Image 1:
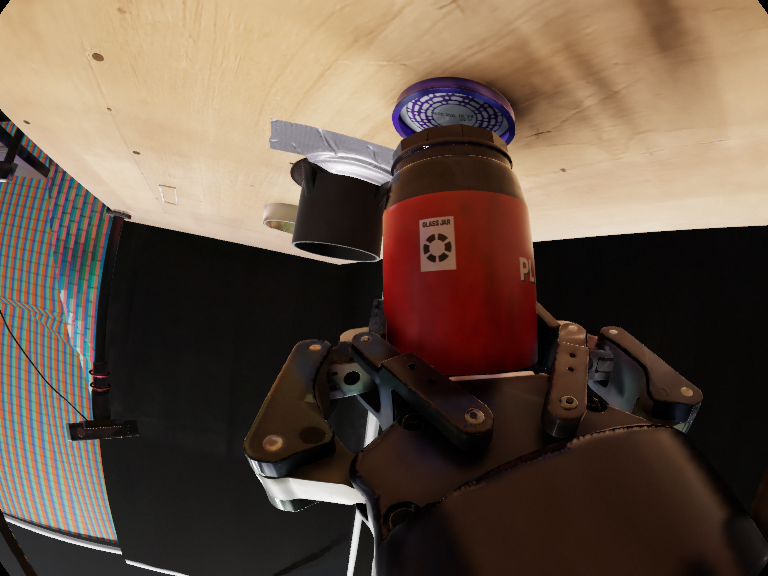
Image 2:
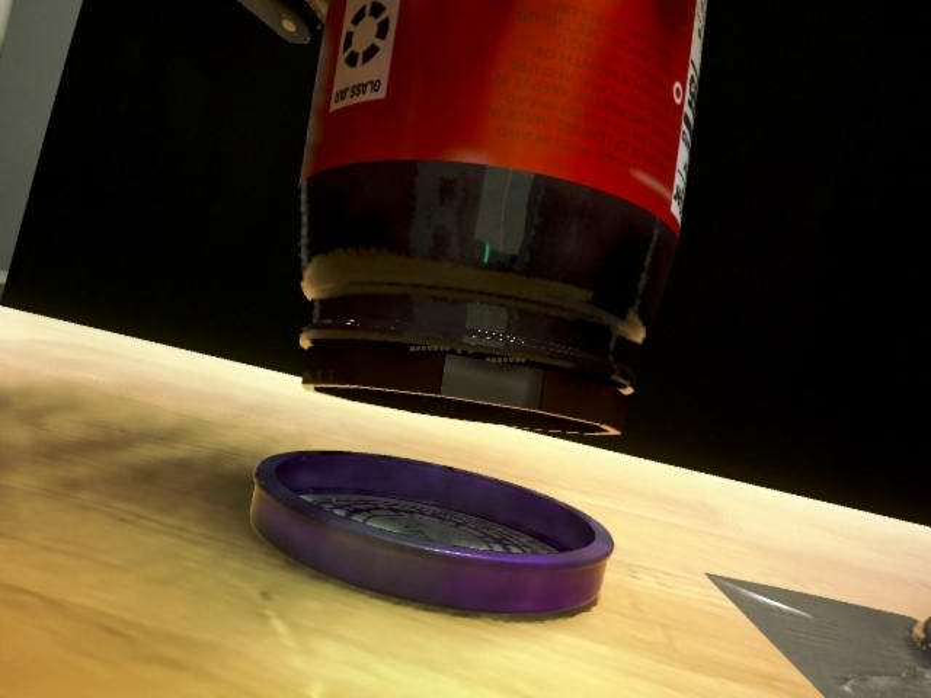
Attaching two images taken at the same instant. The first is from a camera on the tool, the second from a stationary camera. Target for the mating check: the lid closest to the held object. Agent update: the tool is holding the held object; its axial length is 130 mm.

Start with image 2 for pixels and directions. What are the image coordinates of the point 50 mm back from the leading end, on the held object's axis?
[496, 156]
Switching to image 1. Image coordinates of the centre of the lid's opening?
[453, 127]
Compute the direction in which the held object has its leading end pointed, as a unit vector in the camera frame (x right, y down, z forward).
[-0.02, -1.00, 0.09]
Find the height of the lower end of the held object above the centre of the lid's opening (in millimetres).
16 mm
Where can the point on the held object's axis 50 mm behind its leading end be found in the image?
[457, 246]
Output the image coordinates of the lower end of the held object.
[450, 153]
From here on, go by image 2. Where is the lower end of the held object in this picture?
[460, 414]
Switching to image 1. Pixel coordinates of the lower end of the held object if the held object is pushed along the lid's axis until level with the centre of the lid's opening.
[452, 128]
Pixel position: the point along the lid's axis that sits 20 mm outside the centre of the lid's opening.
[450, 159]
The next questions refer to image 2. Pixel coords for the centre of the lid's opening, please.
[436, 498]
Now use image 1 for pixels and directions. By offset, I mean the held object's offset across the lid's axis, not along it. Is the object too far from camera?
Yes
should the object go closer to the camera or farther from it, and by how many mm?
closer to the camera, 1 mm
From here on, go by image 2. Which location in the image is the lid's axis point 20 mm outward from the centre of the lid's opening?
[459, 393]
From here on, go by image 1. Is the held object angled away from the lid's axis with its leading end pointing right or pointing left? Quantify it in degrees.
Left, 10°
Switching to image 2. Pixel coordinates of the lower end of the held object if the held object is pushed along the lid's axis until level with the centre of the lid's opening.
[441, 499]
